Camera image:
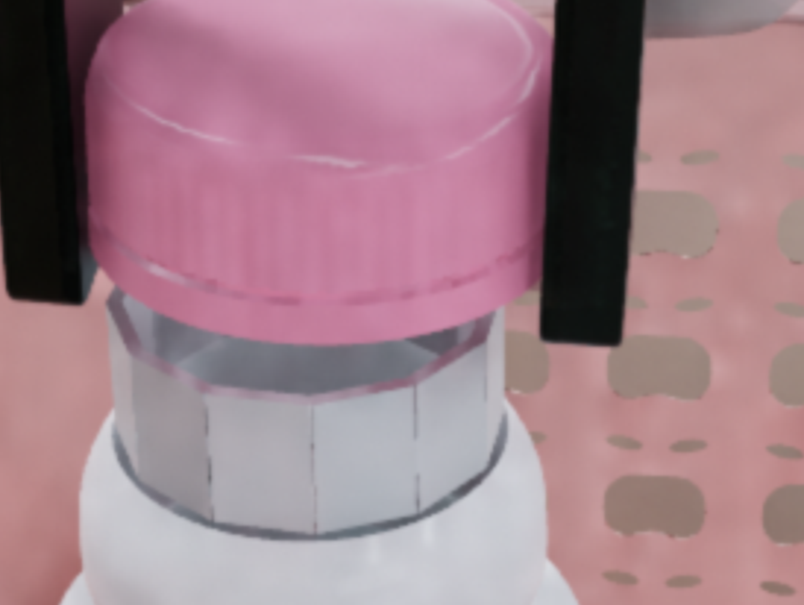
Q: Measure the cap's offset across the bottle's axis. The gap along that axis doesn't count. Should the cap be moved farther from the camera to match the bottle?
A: Yes
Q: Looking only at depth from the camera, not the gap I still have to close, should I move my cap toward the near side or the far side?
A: Toward the far side.
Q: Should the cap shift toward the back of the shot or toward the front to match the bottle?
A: Toward the back
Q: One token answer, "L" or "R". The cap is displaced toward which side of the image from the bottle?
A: R
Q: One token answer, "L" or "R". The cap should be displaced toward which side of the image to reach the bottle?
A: L
